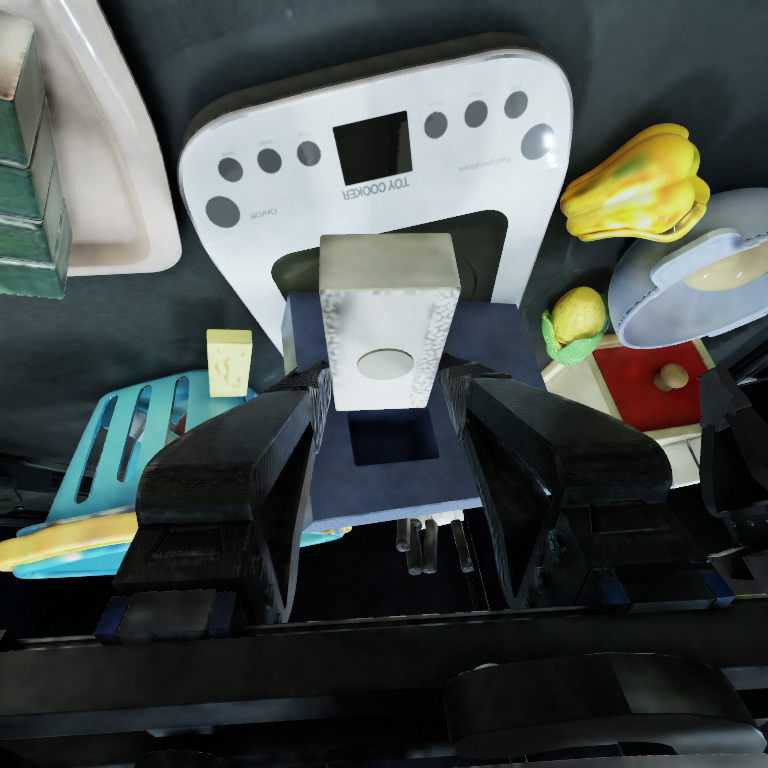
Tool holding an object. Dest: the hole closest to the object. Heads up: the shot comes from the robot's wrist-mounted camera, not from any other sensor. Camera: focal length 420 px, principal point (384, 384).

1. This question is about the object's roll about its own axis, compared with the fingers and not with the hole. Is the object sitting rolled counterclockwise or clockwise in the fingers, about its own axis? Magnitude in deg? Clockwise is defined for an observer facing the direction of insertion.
counterclockwise, 1°
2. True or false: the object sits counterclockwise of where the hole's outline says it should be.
False.
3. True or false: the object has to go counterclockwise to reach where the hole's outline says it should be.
True.
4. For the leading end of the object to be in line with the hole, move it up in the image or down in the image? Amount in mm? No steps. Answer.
down, 10.4 mm
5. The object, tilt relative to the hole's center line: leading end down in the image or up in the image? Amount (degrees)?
down, 2°
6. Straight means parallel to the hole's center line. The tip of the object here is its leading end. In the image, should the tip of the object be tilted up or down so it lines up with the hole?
up
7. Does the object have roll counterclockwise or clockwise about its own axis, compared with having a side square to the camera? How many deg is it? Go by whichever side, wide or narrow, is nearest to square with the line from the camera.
counterclockwise, 7°
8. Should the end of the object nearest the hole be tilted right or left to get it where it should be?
left
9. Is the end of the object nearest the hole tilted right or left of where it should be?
right
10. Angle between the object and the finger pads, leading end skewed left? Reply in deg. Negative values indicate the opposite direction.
1
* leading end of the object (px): (379, 387)
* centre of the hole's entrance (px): (393, 434)
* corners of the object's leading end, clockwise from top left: (335, 366), (420, 363), (426, 408), (335, 412)
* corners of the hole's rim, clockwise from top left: (346, 410), (427, 406), (440, 458), (354, 466)
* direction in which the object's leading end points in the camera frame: [-0.04, 0.48, 0.88]
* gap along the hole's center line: 24.6 mm
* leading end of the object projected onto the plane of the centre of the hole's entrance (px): (363, 409)
